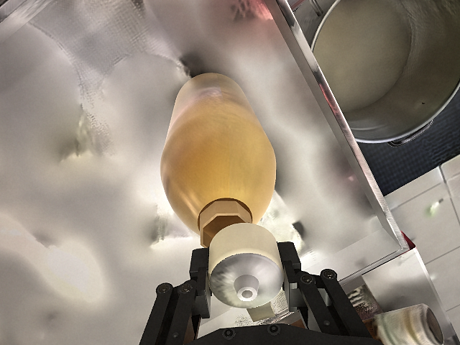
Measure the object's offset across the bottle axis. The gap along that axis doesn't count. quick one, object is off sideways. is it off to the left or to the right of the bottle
to the right
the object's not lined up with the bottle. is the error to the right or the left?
to the right
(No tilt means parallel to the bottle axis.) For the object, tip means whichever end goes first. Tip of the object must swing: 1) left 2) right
1
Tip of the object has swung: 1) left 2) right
2
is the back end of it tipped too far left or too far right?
left
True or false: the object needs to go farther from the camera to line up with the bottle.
False
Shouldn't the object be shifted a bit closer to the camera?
Yes
